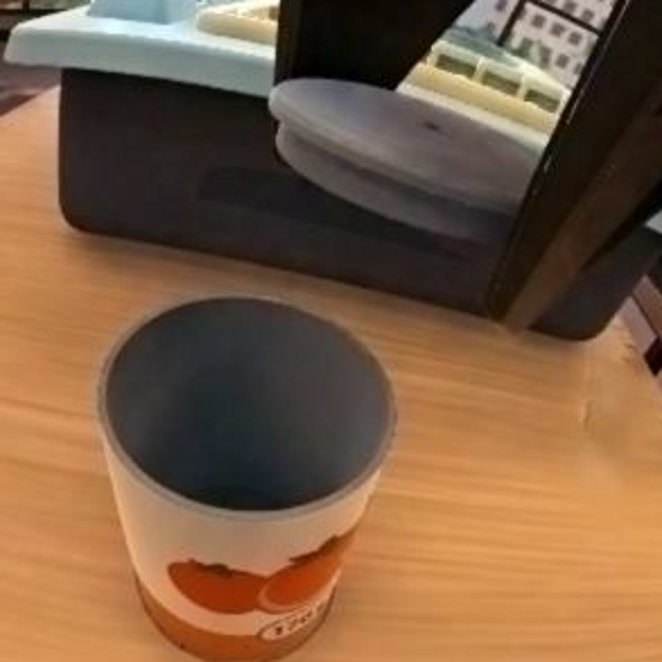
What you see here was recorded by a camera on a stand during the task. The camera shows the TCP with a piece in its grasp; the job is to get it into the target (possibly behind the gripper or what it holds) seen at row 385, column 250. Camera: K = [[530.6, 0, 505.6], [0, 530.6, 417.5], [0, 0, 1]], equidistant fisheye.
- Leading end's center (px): (415, 173)
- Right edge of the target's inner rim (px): (390, 417)
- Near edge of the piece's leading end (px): (413, 227)
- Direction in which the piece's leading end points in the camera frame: [-0.42, 0.69, 0.59]
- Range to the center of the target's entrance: 7.8 cm
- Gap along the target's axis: 29.2 mm
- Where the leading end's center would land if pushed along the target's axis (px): (358, 326)
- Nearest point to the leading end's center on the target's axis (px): (286, 195)
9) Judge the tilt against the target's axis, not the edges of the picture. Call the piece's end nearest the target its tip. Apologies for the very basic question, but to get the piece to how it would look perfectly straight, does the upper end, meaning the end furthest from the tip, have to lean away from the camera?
No
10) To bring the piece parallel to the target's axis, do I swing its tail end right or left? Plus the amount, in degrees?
0 degrees
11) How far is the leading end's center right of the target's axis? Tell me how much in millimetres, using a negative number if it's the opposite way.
+14.6
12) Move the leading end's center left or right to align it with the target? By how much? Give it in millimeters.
Left, 14.6 mm
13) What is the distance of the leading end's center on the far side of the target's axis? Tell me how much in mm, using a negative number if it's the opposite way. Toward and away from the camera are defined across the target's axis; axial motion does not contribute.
+19.9
